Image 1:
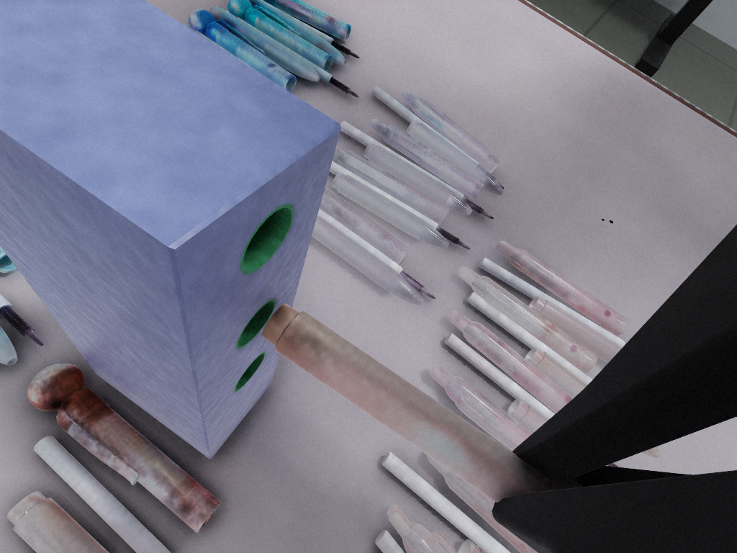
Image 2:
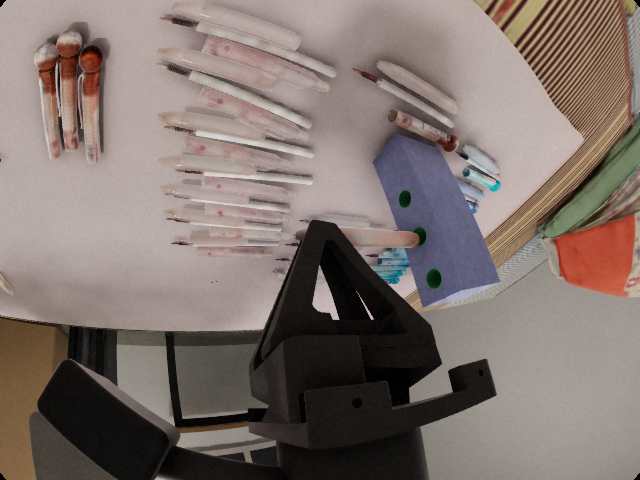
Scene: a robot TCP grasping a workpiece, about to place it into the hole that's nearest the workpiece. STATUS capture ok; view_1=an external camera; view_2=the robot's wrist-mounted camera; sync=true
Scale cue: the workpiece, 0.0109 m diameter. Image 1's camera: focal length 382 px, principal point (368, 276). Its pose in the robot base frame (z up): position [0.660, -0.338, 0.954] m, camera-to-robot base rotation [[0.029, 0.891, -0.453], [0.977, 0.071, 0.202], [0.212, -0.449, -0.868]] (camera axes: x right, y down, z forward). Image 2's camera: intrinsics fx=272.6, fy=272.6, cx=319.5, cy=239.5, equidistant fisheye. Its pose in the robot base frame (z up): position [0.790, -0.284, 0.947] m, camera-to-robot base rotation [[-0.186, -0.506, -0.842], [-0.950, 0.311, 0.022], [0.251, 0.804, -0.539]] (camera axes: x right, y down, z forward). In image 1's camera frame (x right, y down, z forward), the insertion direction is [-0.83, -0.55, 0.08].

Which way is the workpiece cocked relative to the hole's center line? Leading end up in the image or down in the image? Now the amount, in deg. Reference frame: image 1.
down, 1°
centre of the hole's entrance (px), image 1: (257, 323)
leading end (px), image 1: (274, 319)
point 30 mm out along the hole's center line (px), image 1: (363, 398)
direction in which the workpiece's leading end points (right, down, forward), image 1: [-0.83, -0.55, 0.06]
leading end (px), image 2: (414, 239)
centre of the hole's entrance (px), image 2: (419, 236)
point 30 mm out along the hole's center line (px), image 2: (386, 235)
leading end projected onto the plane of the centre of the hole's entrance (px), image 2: (417, 240)
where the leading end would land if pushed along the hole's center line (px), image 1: (264, 313)
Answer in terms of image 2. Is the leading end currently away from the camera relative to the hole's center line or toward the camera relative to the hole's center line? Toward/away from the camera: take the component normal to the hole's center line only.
away
